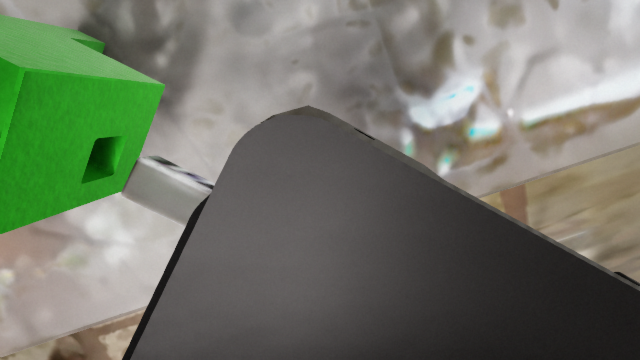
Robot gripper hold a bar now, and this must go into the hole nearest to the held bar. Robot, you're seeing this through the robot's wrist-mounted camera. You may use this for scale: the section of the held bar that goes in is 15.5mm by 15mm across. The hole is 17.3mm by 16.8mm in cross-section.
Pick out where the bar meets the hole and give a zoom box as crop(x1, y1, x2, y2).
crop(30, 40, 230, 240)
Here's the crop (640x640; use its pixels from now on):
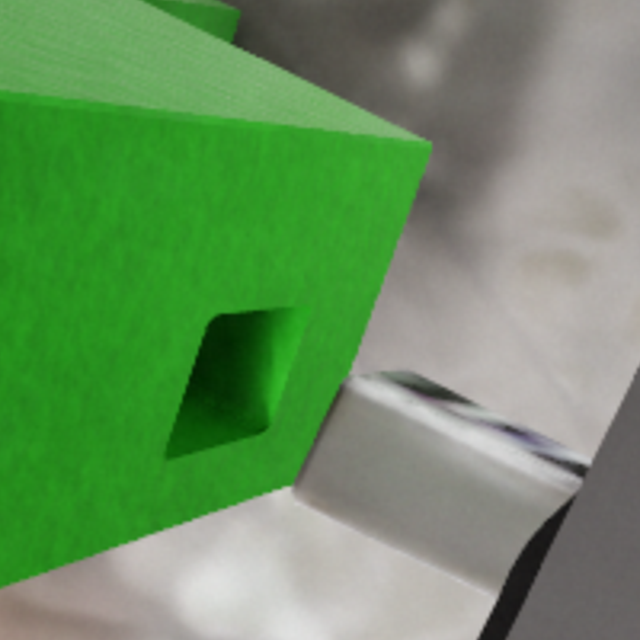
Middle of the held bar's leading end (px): (345, 428)
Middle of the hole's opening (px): (241, 378)
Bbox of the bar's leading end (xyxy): [282, 362, 401, 501]
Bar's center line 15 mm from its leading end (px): (476, 490)
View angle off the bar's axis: 72.8°
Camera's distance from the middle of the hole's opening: 15.0 cm
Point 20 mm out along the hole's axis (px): (406, 459)
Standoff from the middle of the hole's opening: 1.4 cm
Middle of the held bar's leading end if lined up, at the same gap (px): (354, 434)
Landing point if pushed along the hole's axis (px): (229, 371)
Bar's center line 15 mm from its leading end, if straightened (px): (471, 490)
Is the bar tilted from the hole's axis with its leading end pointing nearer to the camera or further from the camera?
Nearer
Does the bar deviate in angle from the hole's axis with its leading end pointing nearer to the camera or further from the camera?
Nearer
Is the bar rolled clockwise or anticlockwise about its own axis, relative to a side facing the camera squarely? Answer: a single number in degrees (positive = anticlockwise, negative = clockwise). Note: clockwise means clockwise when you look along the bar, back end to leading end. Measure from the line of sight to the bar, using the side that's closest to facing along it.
+15.8
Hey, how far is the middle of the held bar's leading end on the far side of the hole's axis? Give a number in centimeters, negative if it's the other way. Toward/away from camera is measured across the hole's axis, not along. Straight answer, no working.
-0.3
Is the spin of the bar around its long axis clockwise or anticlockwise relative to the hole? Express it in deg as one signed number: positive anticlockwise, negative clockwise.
-7.5
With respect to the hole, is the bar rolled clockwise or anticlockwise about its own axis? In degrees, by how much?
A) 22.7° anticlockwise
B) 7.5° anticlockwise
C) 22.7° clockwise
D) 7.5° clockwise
D
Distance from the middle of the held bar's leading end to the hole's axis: 0.3 cm
